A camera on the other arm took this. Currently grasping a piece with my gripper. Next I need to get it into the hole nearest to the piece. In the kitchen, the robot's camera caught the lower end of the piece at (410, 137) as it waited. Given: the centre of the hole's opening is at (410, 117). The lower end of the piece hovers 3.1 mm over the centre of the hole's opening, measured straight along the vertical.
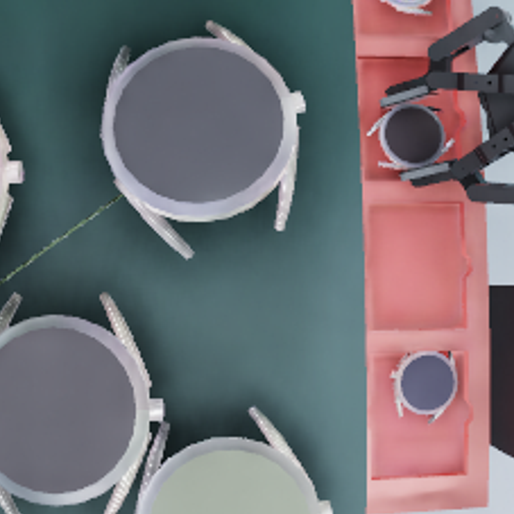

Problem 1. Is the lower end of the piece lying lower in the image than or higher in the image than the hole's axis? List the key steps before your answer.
Leading end at (410, 137), hole at (410, 117)
Gap along the axis ≈ 3.1 mm
Pushed straight in, it lands at (409, 138)
Its miss has a component of 21.2 px down in the image
Scale that way ≈ 1.37 px/mm
Offset = 21.2 / 1.37 = 15.5 mm
Answer: lower
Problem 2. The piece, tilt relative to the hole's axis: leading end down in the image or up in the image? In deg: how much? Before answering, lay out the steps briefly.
Leading end at (410, 137)
10 mm back along its center line: (413, 135)
If it were straight, that would be at (413, 135)
The difference has a component of 0.5 px up in the image
At about 1.4 px/mm, that's 0.5 / 1.4 = 0.4 mm
Its back end leans asin(0.4 / 10) = 2° that way, so its leading end points down in the image
Answer: down, 2 degrees
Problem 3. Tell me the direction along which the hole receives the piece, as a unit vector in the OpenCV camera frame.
[-0.02, -0.13, 0.99]
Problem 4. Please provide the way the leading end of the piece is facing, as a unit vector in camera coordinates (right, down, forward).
[0.03, -0.10, 0.99]
